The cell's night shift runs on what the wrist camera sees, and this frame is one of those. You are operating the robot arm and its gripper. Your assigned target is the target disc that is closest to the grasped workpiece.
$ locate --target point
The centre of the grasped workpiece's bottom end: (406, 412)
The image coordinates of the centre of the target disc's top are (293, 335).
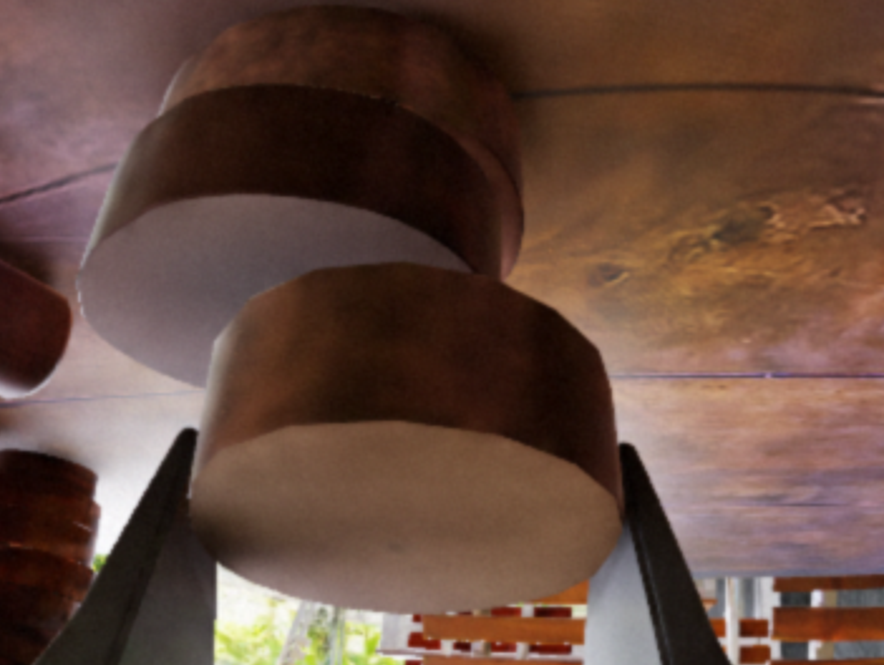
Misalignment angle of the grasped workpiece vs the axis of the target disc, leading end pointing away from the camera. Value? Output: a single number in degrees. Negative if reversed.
+10
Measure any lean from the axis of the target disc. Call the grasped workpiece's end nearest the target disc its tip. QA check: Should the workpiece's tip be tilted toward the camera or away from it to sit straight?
The tip should be tilted 10° toward the camera.
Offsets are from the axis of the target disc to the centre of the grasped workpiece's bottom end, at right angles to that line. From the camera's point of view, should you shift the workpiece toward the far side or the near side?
The far side
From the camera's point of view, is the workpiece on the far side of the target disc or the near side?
The near side
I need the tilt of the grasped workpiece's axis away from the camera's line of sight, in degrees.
58 deg
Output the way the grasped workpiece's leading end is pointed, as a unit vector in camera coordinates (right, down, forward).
[0.08, -0.87, 0.48]
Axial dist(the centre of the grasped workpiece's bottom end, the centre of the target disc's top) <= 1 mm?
no
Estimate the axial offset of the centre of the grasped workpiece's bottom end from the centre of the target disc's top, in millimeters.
14.1 mm
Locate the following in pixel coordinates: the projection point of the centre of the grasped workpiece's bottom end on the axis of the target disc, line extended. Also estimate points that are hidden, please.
(280, 423)
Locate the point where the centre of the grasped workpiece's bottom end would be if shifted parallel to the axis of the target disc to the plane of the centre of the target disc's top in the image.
(414, 316)
